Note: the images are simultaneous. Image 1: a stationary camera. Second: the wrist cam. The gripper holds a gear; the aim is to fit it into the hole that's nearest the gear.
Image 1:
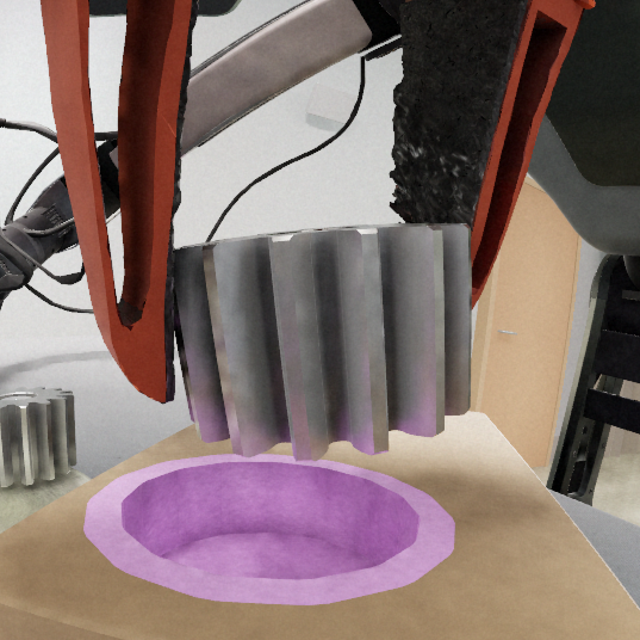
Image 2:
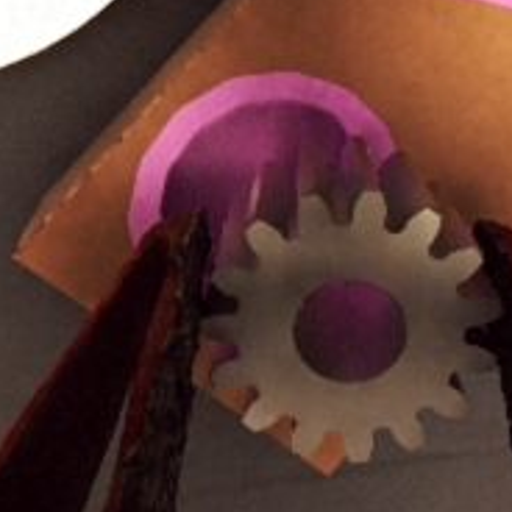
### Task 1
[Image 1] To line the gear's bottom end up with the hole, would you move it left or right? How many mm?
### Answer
8.0 mm left
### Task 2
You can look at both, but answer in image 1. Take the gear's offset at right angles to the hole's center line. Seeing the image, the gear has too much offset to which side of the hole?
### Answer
The right
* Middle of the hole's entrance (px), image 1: [270, 505]
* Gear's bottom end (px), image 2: [339, 247]
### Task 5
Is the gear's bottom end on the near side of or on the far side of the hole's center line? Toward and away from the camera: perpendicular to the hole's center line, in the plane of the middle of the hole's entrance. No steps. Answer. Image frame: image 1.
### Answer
Far side
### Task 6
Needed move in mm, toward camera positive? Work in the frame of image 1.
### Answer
3.3 mm
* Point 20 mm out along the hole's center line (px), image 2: [298, 251]
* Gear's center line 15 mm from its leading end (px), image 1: [322, 301]
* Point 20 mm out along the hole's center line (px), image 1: [278, 374]
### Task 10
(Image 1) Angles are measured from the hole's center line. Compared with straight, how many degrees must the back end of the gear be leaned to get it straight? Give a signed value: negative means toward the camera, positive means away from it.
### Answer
+10°
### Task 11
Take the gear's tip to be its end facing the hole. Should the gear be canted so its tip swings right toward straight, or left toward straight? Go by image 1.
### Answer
Left
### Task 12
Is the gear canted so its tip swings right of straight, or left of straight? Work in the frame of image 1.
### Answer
Right
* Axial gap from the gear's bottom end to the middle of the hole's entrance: 16.4 mm
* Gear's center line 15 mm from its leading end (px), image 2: [345, 292]
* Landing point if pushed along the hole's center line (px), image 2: [315, 215]
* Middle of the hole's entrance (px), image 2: [275, 211]
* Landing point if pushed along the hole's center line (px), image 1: [321, 500]
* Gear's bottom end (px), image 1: [330, 399]
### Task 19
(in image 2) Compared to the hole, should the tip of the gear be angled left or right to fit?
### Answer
Left.
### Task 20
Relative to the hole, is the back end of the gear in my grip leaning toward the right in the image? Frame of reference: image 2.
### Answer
No
